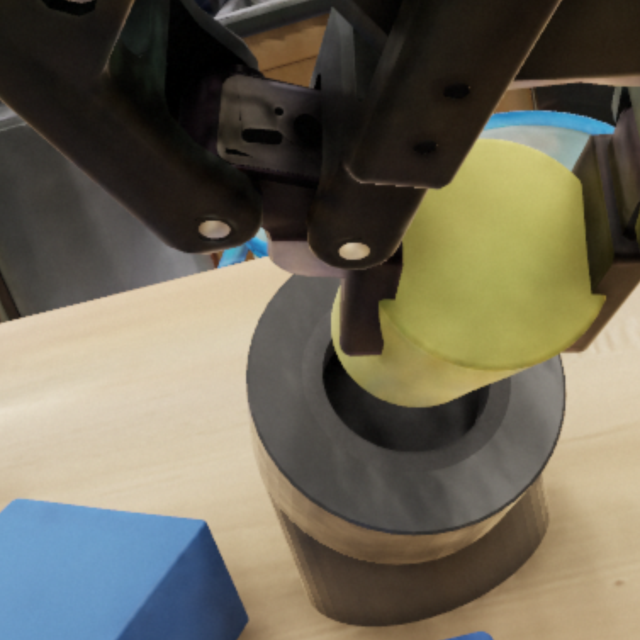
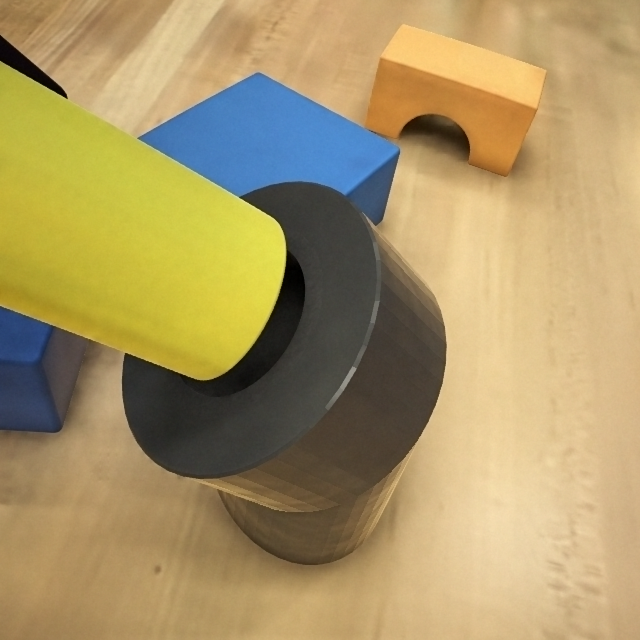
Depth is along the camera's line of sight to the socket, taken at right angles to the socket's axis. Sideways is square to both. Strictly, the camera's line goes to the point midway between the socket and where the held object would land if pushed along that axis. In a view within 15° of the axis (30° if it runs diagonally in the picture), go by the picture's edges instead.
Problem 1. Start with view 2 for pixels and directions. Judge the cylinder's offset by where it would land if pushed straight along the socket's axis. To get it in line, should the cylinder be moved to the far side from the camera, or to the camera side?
To the far side from the camera, 7.1 mm.

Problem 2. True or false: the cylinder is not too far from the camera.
True

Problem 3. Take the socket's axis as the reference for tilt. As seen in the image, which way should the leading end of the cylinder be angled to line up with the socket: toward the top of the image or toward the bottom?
bottom

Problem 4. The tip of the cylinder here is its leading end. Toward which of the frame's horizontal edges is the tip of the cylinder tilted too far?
Toward the top edge

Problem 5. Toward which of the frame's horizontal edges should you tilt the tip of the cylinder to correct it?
Toward the bottom edge

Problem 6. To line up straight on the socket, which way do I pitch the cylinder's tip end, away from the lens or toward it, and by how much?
Away from the lens, 12.5°
